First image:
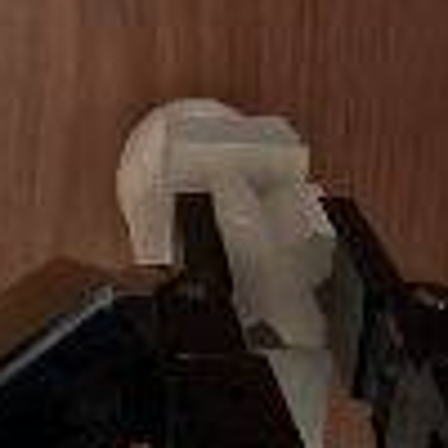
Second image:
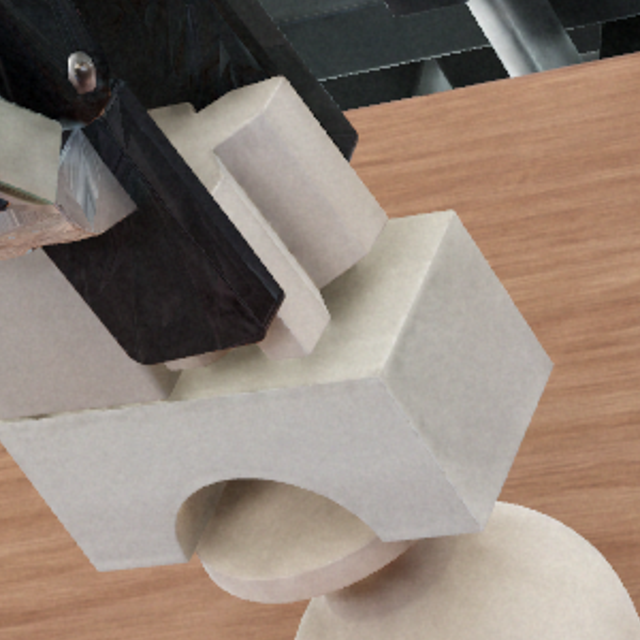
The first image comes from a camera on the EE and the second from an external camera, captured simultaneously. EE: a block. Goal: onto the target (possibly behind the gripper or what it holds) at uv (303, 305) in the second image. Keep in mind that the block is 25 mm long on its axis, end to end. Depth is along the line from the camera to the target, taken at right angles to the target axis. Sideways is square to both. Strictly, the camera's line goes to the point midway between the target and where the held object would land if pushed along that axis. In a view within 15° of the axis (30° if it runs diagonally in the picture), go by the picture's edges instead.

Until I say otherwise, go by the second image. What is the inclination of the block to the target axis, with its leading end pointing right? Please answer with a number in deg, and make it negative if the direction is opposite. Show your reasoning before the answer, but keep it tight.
Leading end at (279, 295)
10 mm back along its center line: (236, 238)
If it were straight, that would be at (240, 237)
The difference has a component of 4.5 px left
At about 8.16 px/mm, that's 4.5 / 8.16 = 0.6 mm
Its tail end leans asin(0.6 / 10) = 3° that way, so its leading end points right
Final answer: 3
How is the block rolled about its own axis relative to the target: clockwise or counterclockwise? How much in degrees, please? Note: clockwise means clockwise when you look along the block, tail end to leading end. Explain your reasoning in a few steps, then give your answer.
Across its leading end, its midline runs from (237, 365) to (319, 226)
Matched to the target, that would run from (246, 364) to (311, 227)
So it's rolled about 6° clockwise
Final answer: clockwise, 6 deg
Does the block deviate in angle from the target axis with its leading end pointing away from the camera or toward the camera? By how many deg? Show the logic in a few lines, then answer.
Leading end at (279, 295)
10 mm back along its center line: (236, 238)
If it were straight, that would be at (240, 237)
The difference has a component of 1.9 px away from the camera
At about 4.25 px/mm, that's 1.9 / 4.25 = 0.4 mm
Its tail end leans asin(0.4 / 10) = 2° that way, so its leading end points toward the camera
Final answer: toward, 2 deg
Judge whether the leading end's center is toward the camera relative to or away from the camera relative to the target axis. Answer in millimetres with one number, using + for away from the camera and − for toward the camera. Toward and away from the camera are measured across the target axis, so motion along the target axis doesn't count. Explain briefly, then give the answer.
The second image: leading end at (279, 295), target at (303, 305)
The first image: leading end at (252, 228), target at (235, 221)
Let g be the gap along the axis, d the offset away from the second image's camera, and s the offset to the right in the second image
s ≈ -1.7 mm
In the second image it looks 2.7 mm out along the axis: 0.84 g + 0.54 d = 2.7
In the first image it looks 2.8 mm across the axis (right is positive): -0.94 d - 0.35 s = 2.8
Solving: g = 4.7 mm, d = -2.3 mm
Final answer: -2.3
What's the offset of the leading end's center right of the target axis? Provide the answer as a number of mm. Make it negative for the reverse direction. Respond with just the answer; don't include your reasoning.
-1.7
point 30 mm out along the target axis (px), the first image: (256, 279)
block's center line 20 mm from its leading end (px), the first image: (267, 274)
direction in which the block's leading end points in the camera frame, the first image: [0.02, -0.28, 0.96]
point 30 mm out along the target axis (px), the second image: (187, 131)
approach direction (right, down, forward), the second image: [0.46, 0.70, 0.55]
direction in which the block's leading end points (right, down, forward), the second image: [0.52, 0.69, 0.51]
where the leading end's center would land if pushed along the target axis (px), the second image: (297, 322)
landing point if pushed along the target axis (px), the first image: (249, 220)
